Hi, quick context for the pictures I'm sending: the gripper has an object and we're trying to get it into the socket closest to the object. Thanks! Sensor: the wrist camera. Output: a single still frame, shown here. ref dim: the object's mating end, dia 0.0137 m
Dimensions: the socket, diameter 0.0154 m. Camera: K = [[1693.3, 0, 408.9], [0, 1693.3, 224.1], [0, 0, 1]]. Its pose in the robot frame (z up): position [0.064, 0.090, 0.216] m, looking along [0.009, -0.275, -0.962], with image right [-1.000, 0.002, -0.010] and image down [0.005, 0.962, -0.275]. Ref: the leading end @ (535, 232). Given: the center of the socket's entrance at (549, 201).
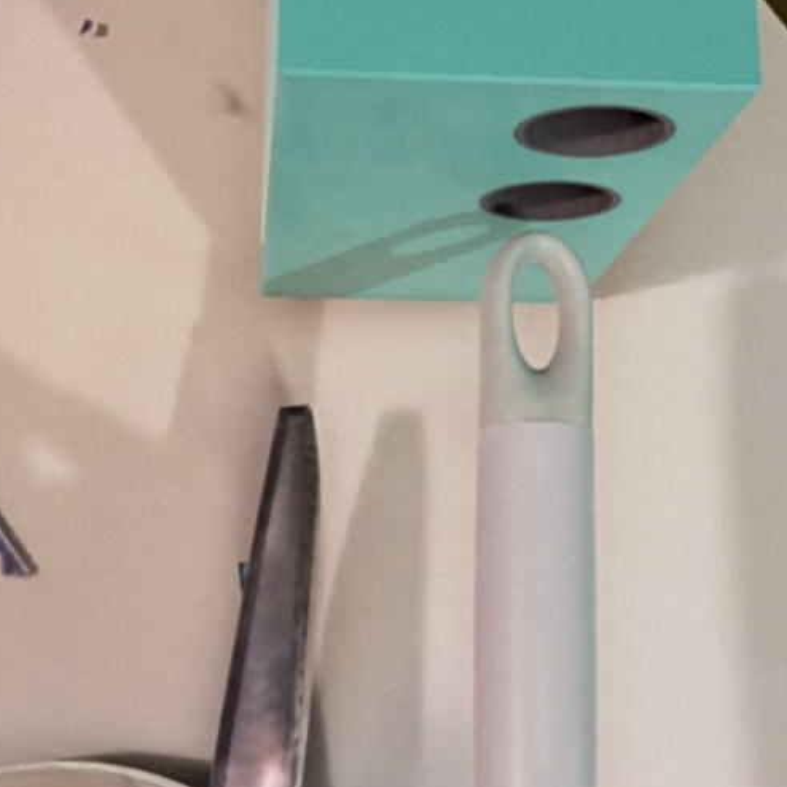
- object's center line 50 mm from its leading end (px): (536, 657)
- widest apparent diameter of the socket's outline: 127 px
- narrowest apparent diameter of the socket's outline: 36 px
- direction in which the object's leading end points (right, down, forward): [0.02, -0.94, 0.33]
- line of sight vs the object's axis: 70.7 degrees
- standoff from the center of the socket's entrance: 4 mm
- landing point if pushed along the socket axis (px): (535, 203)
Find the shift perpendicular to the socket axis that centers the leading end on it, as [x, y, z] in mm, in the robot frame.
[-1.8, 0.0, 0.5]
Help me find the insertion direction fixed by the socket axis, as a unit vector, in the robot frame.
[0.00, -1.00, 0.00]
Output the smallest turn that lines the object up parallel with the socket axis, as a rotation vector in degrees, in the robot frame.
[-4, 0, 1]
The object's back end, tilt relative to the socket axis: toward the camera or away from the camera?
toward
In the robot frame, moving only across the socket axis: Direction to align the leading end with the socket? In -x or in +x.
-x
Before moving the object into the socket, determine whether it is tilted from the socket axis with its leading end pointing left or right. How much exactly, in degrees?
right, 1.1 degrees
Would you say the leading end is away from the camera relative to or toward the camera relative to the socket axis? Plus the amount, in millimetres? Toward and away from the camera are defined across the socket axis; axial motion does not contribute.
0 mm
